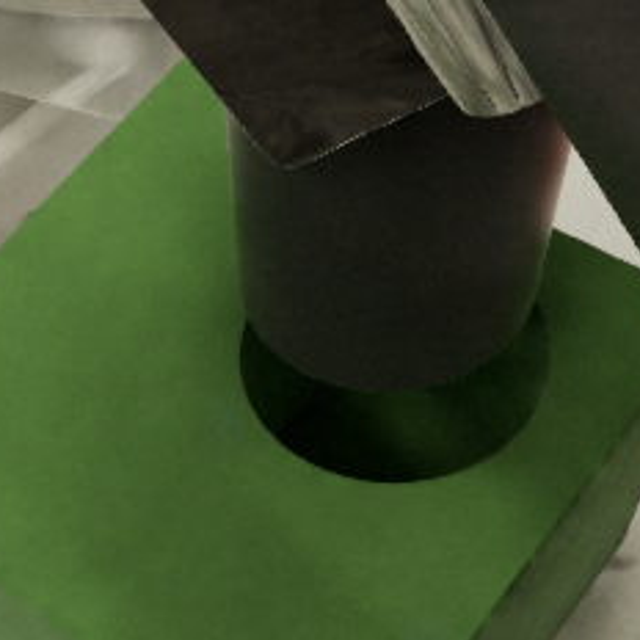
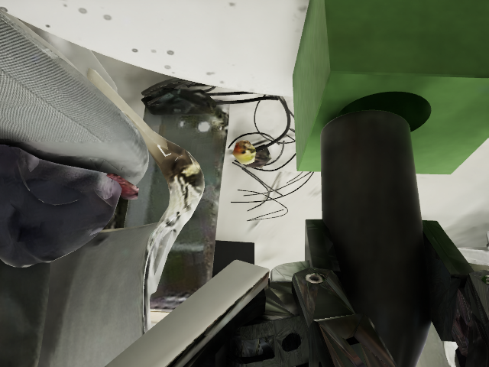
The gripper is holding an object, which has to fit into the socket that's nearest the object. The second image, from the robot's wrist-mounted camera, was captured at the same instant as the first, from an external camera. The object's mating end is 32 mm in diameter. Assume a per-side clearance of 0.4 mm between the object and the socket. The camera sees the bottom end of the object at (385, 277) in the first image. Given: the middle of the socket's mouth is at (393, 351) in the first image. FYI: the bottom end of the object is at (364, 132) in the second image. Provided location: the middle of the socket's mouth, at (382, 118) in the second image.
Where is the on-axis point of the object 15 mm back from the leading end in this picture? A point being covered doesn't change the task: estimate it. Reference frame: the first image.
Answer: (394, 170)
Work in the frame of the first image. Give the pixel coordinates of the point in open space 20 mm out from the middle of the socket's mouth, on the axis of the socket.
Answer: (402, 217)
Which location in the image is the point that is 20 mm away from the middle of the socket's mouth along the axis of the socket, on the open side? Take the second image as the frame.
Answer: (389, 168)
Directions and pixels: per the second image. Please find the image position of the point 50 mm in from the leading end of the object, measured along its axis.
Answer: (374, 267)
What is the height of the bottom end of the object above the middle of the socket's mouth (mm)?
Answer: 3.0 mm
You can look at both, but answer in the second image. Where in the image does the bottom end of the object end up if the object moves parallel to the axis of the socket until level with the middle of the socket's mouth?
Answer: (363, 124)
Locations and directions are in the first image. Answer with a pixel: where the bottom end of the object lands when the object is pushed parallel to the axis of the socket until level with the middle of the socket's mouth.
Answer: (384, 296)
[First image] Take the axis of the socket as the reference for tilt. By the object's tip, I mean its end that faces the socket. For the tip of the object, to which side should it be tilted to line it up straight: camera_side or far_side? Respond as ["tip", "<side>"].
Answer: ["tip", "far_side"]
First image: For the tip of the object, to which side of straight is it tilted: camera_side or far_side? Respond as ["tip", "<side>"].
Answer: ["tip", "camera_side"]
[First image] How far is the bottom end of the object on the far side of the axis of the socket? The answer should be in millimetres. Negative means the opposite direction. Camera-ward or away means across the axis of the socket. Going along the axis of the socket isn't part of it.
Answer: 7.3
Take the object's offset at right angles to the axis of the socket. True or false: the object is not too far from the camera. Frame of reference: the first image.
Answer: False
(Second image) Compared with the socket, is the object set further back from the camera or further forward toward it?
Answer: Further back
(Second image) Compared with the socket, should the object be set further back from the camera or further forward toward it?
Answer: Further forward
